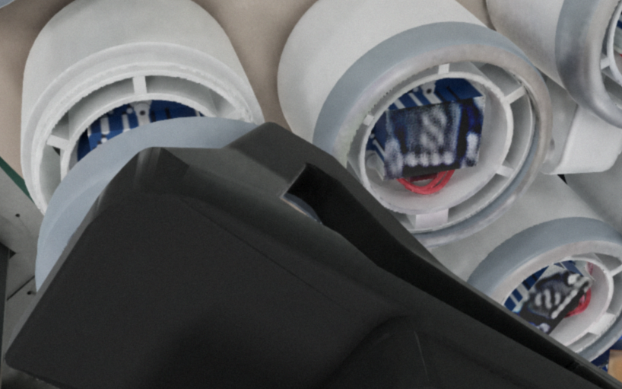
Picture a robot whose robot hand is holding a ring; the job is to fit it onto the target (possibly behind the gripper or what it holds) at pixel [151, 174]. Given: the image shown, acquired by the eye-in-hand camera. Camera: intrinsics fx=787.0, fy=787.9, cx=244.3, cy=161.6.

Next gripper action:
Swing the ring's back end 10° to the right and 3° away from the viewer, pivoting on its leading end. Move the ring 6.2 mm to the left and 2.8 mm away from the viewer. Then guide it straight on.
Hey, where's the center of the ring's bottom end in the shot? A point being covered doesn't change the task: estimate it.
(203, 259)
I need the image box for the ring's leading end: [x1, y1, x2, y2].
[41, 115, 362, 375]
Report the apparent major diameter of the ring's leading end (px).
322
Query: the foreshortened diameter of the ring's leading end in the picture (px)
259
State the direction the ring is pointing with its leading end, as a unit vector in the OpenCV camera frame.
[-0.02, -0.50, 0.86]
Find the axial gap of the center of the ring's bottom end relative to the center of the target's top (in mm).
37.4
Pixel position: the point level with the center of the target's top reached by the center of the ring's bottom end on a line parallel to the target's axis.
(175, 157)
